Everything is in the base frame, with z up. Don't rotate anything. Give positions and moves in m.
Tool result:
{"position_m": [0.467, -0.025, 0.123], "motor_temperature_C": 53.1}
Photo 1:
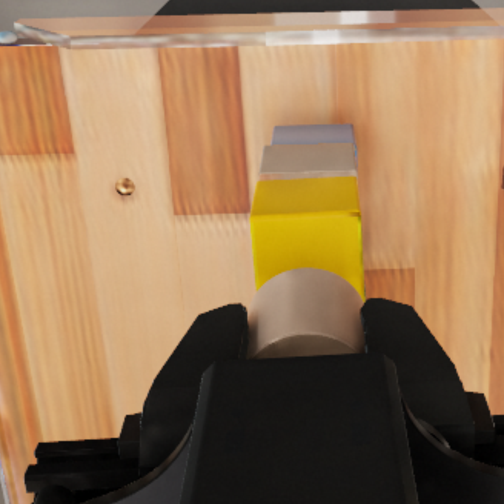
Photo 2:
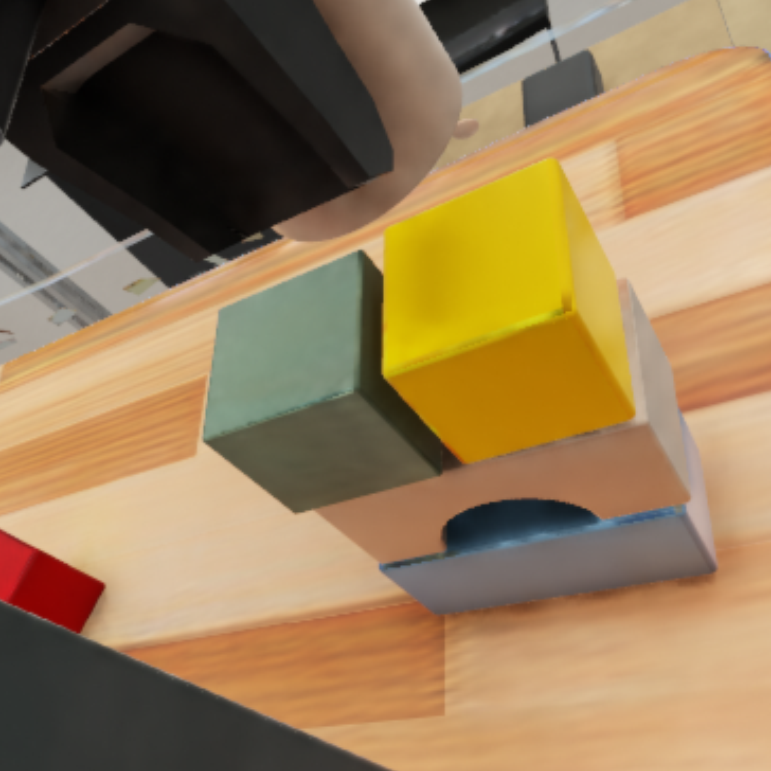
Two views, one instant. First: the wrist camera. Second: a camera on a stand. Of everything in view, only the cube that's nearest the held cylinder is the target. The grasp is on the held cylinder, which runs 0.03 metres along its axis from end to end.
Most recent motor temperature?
53.1 C
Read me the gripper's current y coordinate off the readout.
-0.025 m
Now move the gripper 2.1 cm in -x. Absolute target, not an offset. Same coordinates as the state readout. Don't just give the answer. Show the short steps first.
Now at [0.467, -0.025, 0.123]
Move by [-0.021, 0.000, 0.000]
x: 0.467 - 0.021 = 0.446
y: -0.025 + 0.000 = -0.025
z: 0.123 + 0.000 = 0.123
So: [0.446, -0.025, 0.123]
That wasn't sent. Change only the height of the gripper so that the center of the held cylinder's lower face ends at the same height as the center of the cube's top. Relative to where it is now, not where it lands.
[0.000, 0.000, -0.025]
